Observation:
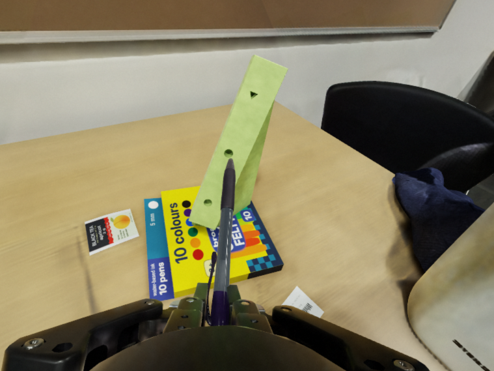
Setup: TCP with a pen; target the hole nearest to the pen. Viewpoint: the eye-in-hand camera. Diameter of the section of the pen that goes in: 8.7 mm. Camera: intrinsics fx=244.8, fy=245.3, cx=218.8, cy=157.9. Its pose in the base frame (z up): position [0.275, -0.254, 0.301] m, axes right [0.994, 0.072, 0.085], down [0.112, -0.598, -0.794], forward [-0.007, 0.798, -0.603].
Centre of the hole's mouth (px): (228, 153)
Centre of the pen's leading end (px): (230, 159)
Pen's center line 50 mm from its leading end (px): (227, 206)
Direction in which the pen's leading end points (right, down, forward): [0.09, -0.76, 0.64]
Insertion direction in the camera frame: [0.05, -0.35, 0.94]
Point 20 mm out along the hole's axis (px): (228, 160)
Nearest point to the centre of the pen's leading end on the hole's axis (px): (228, 164)
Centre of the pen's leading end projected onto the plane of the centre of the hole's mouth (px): (230, 148)
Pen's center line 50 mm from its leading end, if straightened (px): (230, 183)
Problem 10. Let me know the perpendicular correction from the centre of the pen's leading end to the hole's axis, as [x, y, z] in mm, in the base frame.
[-1.8, -1.6, -5.5]
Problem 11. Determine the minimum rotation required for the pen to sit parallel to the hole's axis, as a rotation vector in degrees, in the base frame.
[-29, 0, 0]
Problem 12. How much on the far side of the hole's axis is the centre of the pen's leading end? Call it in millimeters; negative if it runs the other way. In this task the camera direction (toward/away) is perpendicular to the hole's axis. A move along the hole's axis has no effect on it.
-5.5
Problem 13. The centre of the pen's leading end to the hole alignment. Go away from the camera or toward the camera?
Away
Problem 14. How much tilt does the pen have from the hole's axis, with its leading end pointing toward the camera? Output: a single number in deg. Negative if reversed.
29
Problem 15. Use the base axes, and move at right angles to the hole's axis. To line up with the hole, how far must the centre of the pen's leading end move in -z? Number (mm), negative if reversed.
5.5
